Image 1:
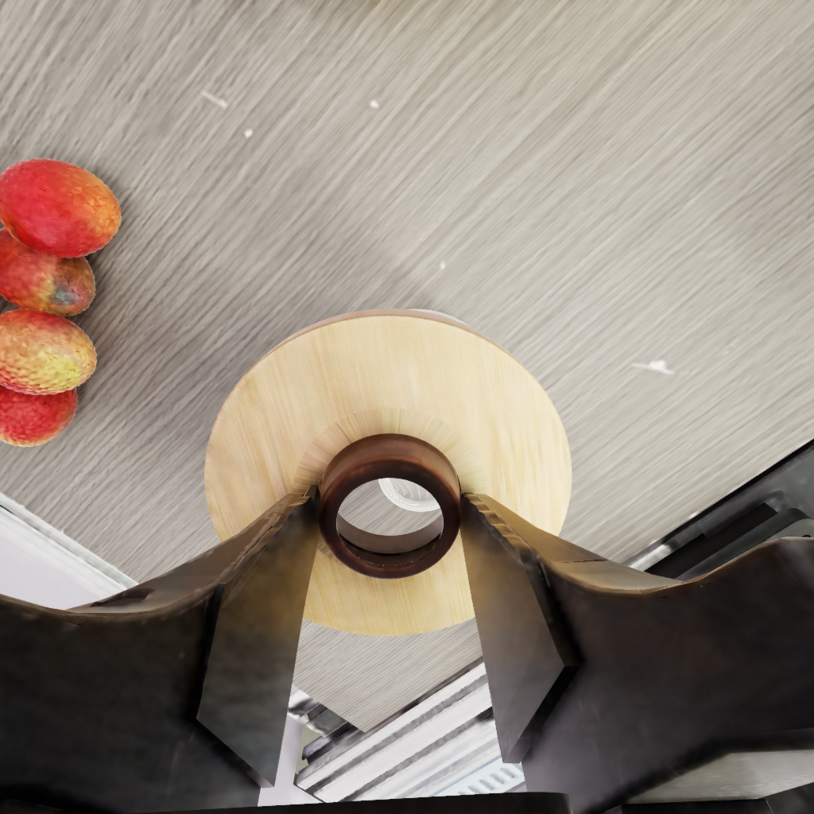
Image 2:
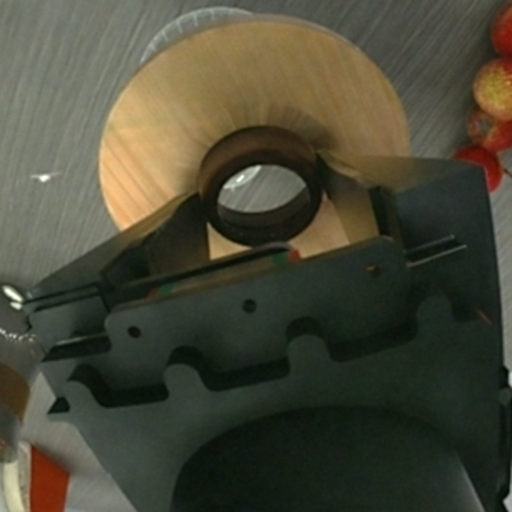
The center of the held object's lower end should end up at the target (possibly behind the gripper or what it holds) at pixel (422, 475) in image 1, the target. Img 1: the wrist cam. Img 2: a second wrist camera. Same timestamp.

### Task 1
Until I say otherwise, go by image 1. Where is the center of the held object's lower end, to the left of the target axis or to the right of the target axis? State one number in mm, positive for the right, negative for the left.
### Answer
-11.6
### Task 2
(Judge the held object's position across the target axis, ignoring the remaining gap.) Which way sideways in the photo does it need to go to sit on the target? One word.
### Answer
right
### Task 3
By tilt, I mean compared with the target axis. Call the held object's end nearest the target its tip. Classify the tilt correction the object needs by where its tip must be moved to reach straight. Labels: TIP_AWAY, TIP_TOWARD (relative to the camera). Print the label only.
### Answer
TIP_TOWARD
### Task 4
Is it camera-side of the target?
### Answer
Yes.
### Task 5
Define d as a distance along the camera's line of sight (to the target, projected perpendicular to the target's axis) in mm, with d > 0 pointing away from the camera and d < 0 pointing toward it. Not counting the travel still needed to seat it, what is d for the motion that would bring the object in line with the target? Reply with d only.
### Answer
4.1
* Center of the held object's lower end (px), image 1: [390, 479]
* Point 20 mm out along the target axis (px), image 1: [425, 506]
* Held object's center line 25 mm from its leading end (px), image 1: [390, 520]
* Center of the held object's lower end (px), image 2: [256, 164]
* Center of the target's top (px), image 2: [224, 155]
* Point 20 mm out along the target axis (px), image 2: [226, 180]
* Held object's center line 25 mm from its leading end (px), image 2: [263, 201]
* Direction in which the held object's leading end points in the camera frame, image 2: [-0.10, -0.56, 0.82]
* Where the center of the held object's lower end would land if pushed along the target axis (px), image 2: [253, 154]
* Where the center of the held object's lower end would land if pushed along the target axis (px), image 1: [390, 467]
